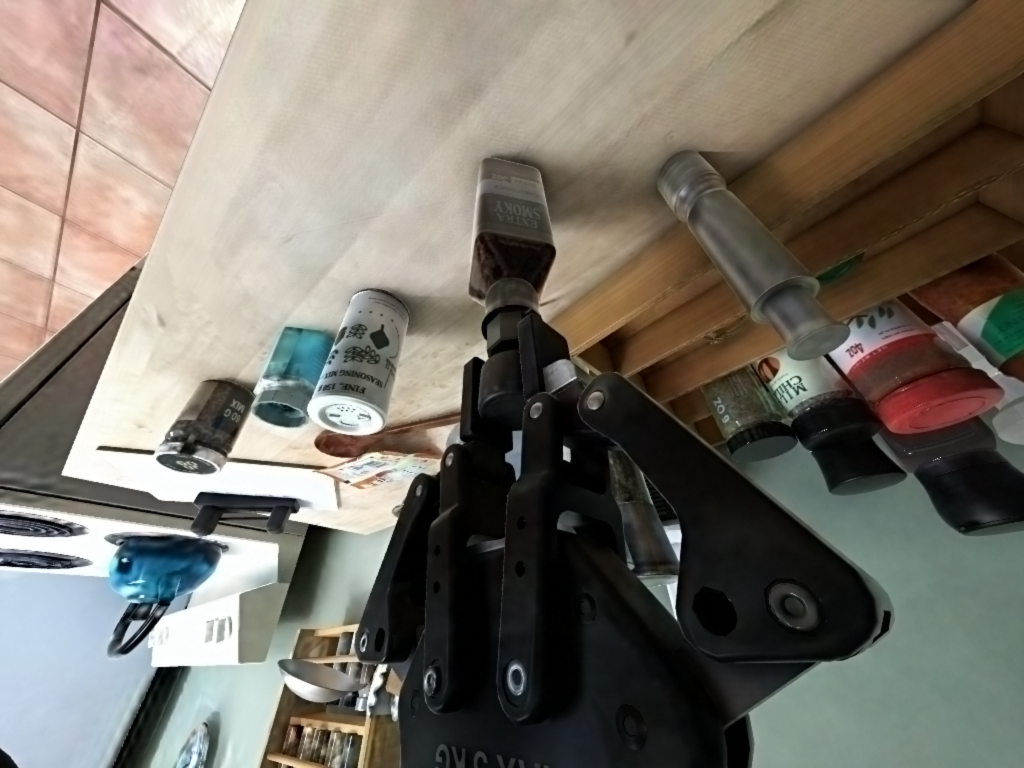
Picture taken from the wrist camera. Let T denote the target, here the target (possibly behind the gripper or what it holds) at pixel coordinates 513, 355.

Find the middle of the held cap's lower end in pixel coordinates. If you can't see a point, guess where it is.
(515, 373)

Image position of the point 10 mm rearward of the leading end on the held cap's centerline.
(515, 394)

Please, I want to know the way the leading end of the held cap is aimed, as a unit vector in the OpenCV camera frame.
[-0.02, -0.78, 0.62]

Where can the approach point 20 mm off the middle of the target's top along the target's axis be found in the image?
(515, 395)

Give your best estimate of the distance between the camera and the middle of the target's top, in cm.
13.6 cm

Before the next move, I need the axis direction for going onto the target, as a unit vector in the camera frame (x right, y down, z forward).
[-0.03, -0.79, 0.61]

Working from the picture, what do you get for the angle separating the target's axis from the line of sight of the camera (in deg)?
47

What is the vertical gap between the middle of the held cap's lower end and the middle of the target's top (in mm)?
8

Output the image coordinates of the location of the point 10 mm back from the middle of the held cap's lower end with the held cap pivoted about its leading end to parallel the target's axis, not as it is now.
(516, 394)

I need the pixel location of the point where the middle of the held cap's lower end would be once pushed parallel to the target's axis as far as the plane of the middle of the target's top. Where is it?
(514, 359)

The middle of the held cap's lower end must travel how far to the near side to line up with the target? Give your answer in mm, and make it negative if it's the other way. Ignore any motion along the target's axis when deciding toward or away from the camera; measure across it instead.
2

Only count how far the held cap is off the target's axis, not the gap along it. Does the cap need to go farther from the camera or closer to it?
Closer to the camera, by 2 mm.

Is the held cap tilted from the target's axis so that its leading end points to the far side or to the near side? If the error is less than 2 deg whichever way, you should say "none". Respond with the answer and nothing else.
none

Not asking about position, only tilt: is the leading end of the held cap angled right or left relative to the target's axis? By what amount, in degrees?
1 deg right
